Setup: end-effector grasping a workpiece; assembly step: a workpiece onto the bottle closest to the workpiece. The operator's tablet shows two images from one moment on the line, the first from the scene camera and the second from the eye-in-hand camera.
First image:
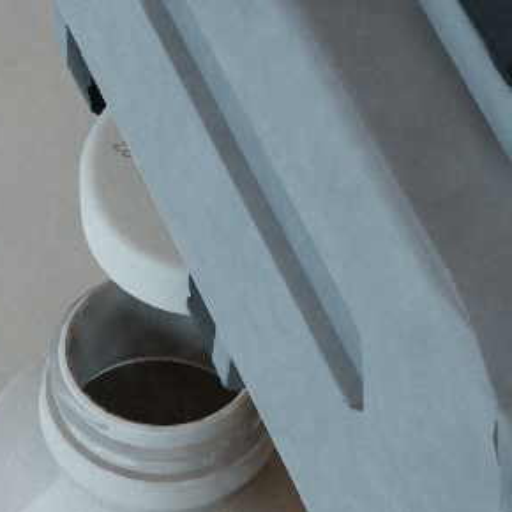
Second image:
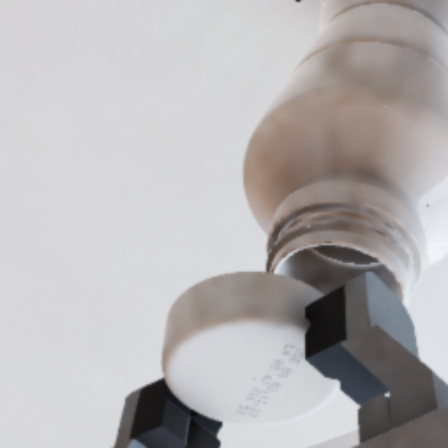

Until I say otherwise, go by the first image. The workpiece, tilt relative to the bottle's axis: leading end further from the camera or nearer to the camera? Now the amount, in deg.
further, 13 deg
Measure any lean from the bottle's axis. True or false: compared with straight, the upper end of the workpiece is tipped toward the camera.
True
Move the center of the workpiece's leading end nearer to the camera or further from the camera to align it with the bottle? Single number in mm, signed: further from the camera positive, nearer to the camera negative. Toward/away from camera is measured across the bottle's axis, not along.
-15
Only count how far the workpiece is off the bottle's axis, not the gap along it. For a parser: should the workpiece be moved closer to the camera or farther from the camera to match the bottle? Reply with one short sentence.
It should be moved closer to the camera.
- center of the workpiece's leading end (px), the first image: (204, 205)
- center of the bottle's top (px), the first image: (162, 346)
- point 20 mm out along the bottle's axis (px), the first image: (165, 269)
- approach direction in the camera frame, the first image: [0.06, 0.58, 0.81]
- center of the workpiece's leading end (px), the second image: (254, 332)
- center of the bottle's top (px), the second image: (337, 292)
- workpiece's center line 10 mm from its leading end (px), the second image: (253, 367)
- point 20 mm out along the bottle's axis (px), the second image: (322, 357)
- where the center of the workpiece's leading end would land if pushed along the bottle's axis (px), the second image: (272, 276)
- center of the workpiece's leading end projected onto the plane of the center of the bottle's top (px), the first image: (200, 275)
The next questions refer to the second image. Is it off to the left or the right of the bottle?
left
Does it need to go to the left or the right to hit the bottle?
right
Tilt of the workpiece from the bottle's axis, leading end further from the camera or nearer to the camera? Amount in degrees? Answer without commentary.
further, 4 deg
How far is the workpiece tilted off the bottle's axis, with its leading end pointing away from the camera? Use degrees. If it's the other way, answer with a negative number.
4
